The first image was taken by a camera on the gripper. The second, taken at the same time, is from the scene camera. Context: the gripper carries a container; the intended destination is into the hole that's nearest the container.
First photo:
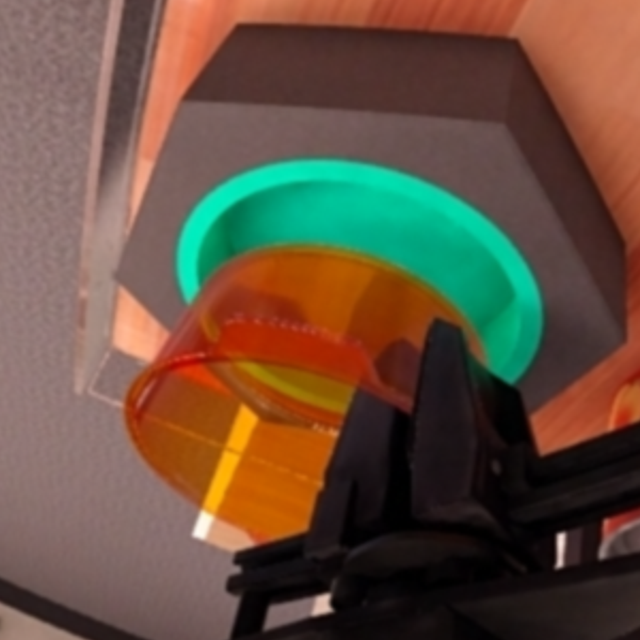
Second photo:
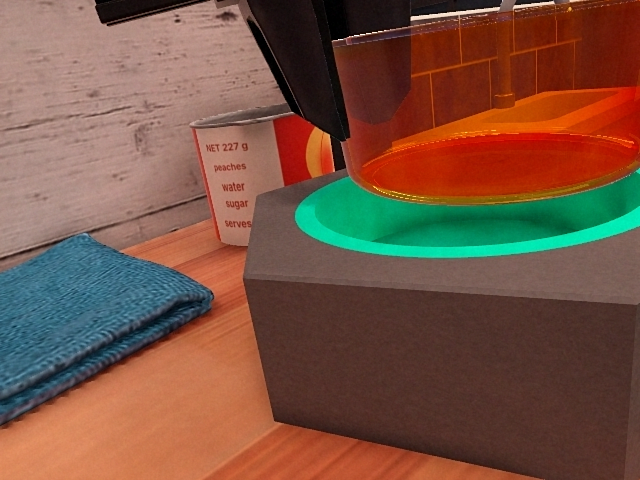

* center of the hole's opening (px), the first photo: (352, 311)
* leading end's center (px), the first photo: (340, 348)
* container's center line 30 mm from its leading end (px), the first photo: (308, 443)
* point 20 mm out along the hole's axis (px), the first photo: (333, 373)
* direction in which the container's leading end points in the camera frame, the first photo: [0.21, -0.71, 0.68]
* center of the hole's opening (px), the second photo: (466, 189)
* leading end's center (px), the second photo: (486, 166)
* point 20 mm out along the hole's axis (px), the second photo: (463, 114)
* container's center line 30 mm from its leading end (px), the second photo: (483, 55)
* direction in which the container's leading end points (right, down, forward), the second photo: [0.14, 0.93, 0.35]
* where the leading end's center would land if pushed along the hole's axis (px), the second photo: (486, 177)
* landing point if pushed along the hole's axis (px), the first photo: (343, 339)
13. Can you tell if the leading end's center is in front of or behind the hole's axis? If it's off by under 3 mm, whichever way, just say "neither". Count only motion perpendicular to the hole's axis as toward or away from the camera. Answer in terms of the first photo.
behind
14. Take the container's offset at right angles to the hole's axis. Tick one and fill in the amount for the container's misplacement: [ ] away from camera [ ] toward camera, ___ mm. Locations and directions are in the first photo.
Away from camera, 12 mm
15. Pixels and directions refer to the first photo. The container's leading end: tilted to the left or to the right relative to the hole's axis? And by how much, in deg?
right, 1 degree
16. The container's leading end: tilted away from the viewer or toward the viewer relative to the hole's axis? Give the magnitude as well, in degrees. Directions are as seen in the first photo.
0 degrees
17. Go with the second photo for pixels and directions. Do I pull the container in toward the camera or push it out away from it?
Pull it in toward the camera, 11 mm.
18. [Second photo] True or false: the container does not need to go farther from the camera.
True
